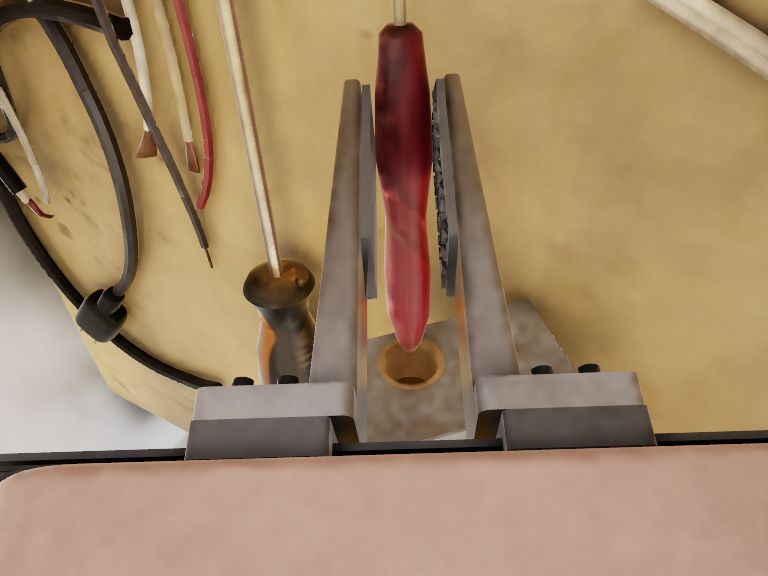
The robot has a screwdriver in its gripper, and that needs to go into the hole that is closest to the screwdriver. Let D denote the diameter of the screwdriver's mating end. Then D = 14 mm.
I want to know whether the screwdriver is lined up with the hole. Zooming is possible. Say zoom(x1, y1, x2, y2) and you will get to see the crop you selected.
zoom(290, 230, 490, 430)
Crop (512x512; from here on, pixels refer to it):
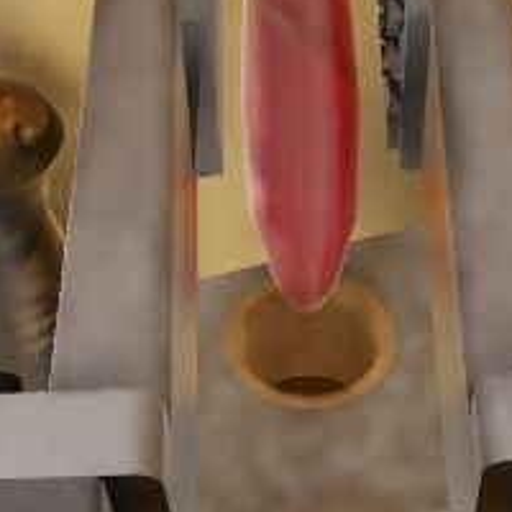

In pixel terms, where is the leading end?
[307, 303]

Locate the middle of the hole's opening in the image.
[309, 338]

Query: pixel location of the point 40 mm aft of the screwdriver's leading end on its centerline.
[298, 66]

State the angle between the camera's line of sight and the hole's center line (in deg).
39.6 degrees

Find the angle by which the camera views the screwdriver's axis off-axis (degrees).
44.5 degrees

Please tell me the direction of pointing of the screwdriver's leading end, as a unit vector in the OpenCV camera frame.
[0.05, 0.76, 0.65]

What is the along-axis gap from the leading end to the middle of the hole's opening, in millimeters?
4.7 mm

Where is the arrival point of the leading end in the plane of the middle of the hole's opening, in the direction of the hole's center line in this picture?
[307, 325]

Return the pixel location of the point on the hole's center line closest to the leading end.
[309, 315]

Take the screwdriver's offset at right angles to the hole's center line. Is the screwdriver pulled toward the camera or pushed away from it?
pushed

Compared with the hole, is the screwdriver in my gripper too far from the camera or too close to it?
It's too far from the camera.

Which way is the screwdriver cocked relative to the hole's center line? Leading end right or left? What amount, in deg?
Right, 1.1 degrees

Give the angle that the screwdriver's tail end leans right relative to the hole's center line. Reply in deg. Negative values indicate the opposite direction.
-1.1

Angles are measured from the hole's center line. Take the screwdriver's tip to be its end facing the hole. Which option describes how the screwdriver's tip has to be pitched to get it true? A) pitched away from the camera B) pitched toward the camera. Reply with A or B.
A
